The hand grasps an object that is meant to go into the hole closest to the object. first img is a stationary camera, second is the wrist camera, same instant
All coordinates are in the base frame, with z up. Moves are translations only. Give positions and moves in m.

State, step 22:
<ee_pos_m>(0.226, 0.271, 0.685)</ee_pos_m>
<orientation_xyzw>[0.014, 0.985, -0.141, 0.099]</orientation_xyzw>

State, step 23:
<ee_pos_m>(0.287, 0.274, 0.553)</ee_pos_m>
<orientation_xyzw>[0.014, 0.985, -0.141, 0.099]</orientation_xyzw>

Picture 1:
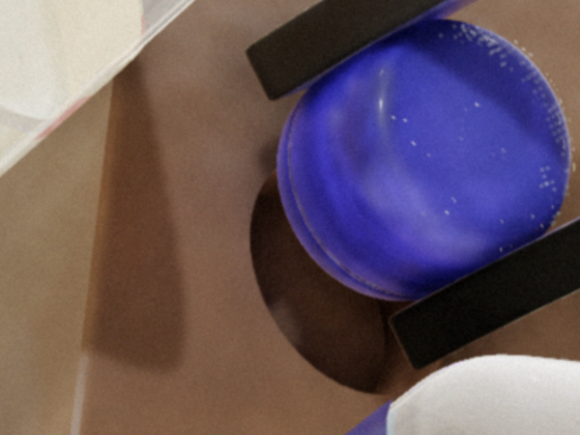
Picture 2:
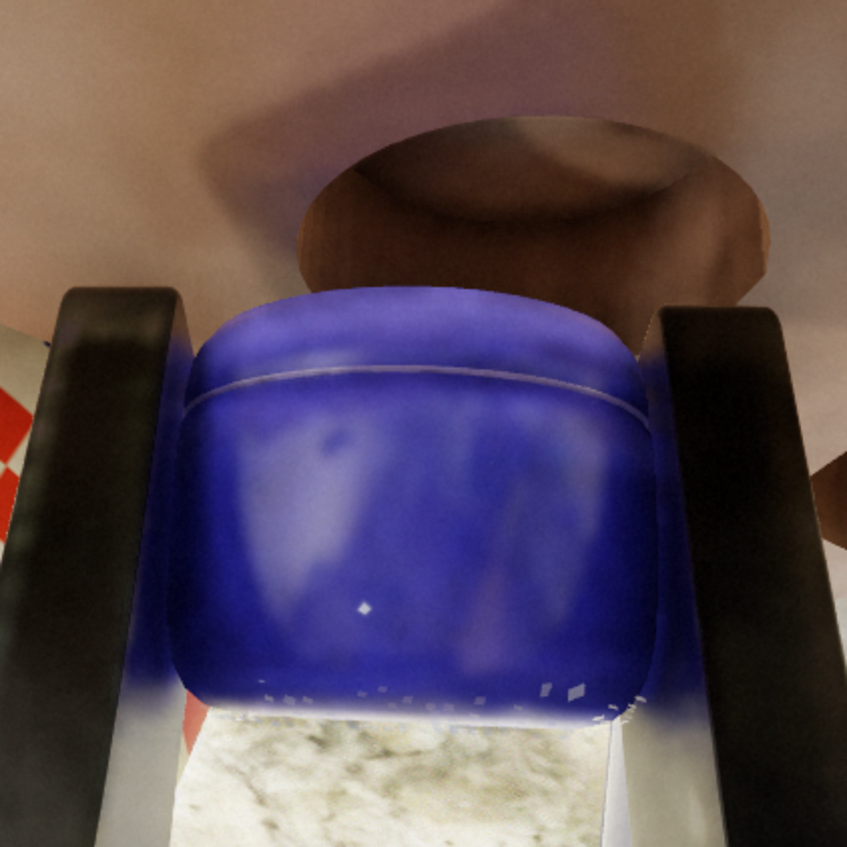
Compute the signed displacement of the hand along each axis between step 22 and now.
(0.061, 0.003, -0.132)
